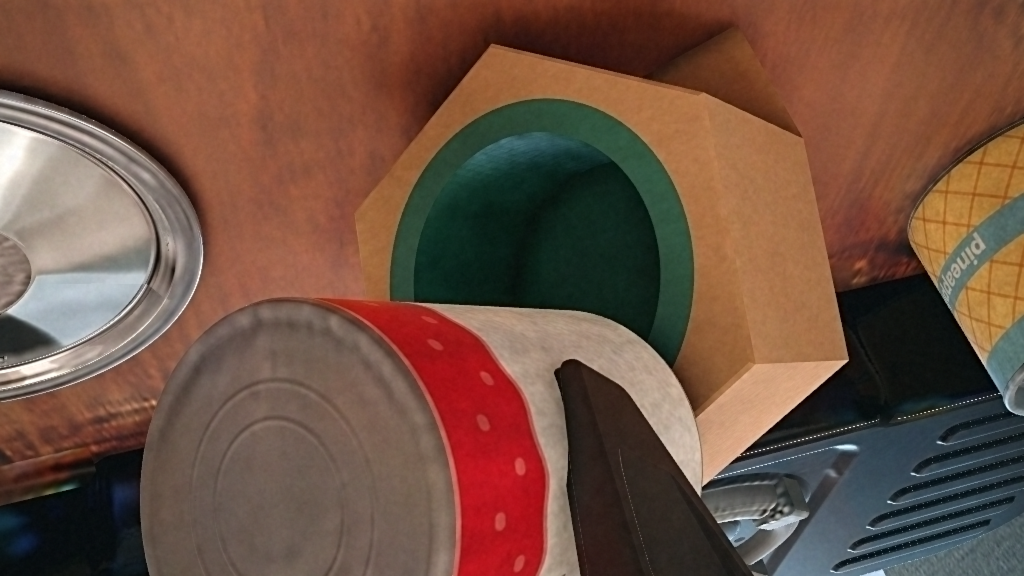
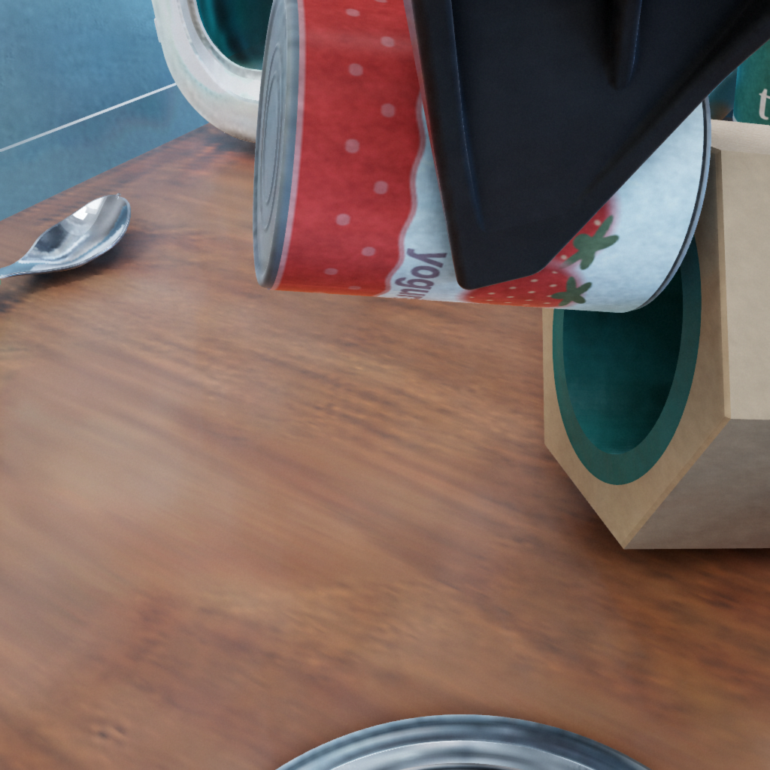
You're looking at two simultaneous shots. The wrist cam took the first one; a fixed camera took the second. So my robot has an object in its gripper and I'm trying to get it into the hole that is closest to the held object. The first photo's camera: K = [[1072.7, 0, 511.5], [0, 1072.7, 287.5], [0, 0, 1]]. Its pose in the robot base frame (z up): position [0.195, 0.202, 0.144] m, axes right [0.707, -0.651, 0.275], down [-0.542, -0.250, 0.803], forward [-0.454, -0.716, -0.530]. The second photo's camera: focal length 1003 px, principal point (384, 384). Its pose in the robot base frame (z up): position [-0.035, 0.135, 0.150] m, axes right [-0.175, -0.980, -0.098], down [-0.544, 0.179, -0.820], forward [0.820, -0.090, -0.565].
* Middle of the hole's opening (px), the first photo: (527, 278)
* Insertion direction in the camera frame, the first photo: [0.56, 0.04, 0.83]

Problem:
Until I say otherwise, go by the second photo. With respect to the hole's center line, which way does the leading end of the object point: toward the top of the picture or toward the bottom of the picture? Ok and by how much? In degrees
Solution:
Down, 1°

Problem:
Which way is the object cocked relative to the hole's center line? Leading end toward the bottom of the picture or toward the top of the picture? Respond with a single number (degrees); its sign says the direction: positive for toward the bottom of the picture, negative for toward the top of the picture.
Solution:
+1

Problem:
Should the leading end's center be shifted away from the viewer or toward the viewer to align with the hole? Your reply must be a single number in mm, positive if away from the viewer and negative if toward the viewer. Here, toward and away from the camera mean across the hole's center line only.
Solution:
+16.5

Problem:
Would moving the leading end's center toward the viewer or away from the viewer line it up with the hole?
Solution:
Away
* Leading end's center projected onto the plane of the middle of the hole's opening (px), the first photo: (589, 454)
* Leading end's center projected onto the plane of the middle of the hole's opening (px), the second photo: (674, 179)
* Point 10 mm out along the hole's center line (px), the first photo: (492, 275)
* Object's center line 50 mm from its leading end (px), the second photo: (341, 146)
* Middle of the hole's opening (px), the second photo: (615, 323)
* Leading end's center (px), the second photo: (639, 176)
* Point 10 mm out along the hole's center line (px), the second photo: (565, 320)
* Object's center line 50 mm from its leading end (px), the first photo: (346, 498)

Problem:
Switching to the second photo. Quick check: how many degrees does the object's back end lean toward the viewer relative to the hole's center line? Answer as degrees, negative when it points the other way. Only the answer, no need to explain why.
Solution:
0

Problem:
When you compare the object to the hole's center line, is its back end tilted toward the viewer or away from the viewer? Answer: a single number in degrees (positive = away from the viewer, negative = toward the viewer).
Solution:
0
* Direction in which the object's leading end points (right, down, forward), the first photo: [0.55, 0.04, 0.83]
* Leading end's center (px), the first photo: (568, 458)
